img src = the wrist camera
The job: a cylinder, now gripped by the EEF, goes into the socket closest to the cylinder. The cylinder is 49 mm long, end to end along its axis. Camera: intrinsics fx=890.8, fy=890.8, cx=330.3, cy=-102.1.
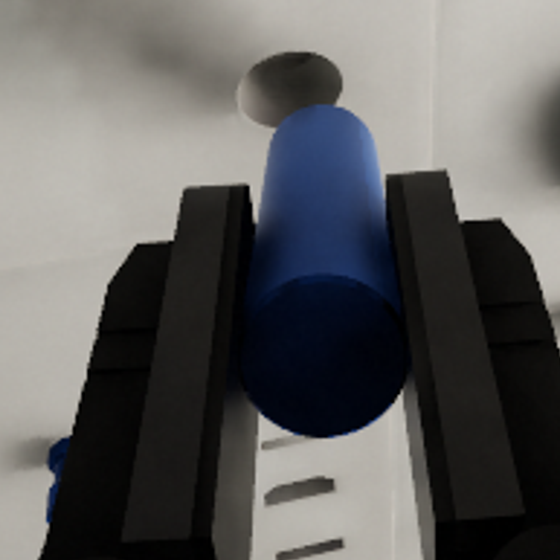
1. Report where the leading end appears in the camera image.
(322, 156)
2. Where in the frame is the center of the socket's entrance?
(290, 91)
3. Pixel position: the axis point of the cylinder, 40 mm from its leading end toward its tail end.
(322, 305)
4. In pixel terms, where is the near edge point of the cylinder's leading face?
(314, 103)
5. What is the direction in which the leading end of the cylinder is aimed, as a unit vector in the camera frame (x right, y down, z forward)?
[-0.01, -0.09, 1.00]
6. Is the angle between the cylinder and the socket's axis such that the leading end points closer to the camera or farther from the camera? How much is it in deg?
Farther, 29°
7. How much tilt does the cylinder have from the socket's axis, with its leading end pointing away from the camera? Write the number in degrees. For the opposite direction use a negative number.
29
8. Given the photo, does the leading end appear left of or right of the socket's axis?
Right
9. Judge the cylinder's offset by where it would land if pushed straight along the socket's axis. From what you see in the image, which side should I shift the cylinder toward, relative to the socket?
The left
